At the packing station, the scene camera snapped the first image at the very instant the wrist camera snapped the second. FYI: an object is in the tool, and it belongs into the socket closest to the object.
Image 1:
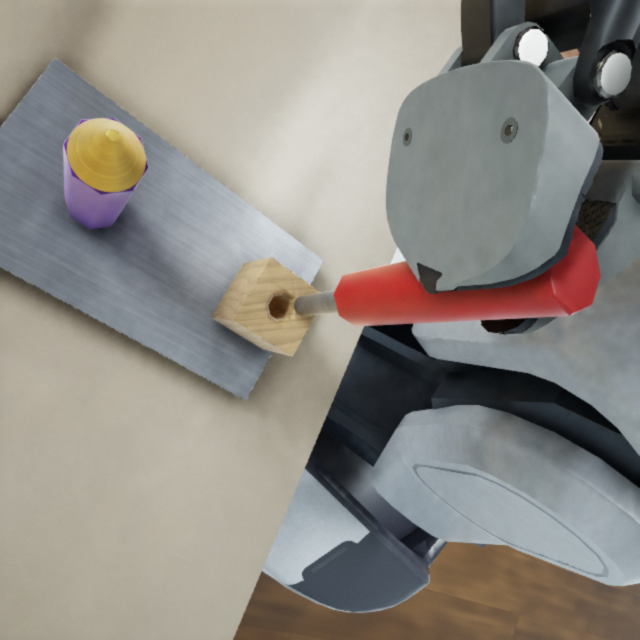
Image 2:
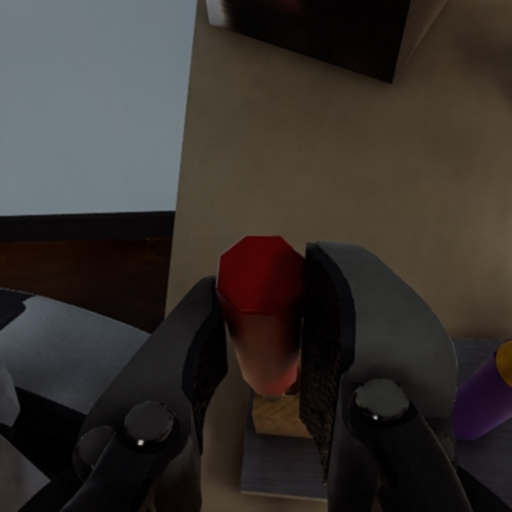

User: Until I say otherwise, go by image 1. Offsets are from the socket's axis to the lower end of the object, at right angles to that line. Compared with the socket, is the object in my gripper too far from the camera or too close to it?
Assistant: It's too far from the camera.
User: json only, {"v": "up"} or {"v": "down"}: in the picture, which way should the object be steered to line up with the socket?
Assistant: {"v": "down"}
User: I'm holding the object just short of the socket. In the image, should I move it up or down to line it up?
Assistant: down
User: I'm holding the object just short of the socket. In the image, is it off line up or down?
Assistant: up
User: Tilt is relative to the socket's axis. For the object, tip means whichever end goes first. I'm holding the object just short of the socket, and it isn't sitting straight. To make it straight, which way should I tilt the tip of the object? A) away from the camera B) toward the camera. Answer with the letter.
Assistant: A
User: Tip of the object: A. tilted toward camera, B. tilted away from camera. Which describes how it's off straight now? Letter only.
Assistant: A
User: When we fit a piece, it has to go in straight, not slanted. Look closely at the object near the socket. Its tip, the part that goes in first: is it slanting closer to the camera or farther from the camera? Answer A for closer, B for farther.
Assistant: A
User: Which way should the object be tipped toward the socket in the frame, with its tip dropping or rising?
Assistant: rising
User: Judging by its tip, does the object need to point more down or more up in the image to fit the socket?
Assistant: up
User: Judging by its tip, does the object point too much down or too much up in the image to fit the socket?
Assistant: down
